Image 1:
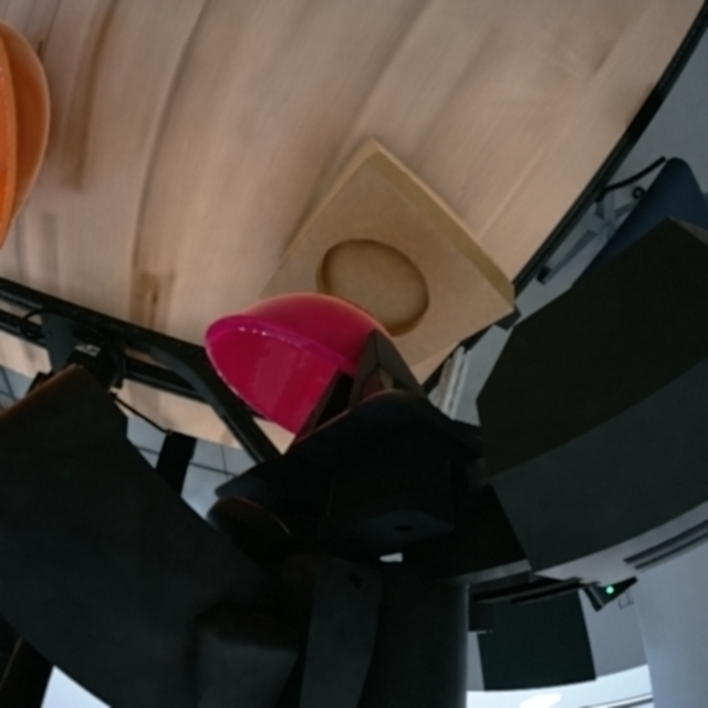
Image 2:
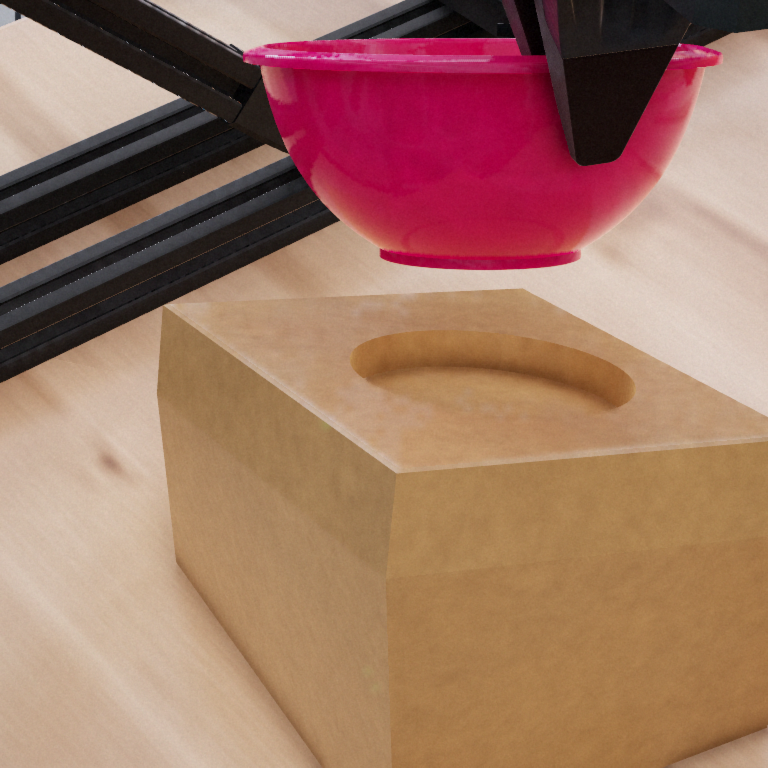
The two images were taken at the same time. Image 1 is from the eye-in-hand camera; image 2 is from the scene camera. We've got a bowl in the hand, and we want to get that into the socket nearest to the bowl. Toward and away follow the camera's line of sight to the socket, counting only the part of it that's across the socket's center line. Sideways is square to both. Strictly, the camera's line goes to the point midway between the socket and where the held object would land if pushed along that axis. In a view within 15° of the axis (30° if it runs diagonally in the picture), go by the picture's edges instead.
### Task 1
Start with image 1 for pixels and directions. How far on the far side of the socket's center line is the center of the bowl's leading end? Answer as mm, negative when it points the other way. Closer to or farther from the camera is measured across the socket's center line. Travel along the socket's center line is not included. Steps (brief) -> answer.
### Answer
Image 1: leading end at (345, 330), socket at (369, 292)
Image 2: leading end at (480, 256), socket at (492, 371)
Let g be the gap along the axis, d the offset away from image 1's camera, and s the offset to the right in image 1
s ≈ -1.3 mm
In image 1 it looks 25.0 mm out along the axis: 0.64 g + 0.77 d = 25.0
In image 2 it looks 28.1 mm out along the axis: 0.96 g + 0.19 d - 0.21 s = 28.1
Solving: g = 27.0 mm, d = 10.0 mm
Answer: 10.0
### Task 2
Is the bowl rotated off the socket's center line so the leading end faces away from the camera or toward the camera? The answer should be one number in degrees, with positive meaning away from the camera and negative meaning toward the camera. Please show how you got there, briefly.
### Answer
If it were straight, the bowl would be seen about 47° from end-on
It's seen about 56° from end-on
Its tail end leans 56 - 47 = 9° away from the camera, so its leading end points toward the camera
Answer: -9
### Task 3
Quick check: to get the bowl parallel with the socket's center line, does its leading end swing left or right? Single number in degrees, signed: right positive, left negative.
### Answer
-1
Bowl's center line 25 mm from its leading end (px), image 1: (325, 364)
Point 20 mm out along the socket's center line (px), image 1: (358, 312)
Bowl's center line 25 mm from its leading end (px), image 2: (481, 156)
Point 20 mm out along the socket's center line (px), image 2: (501, 294)
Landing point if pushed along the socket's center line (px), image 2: (468, 360)
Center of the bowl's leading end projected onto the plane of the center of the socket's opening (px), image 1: (361, 302)
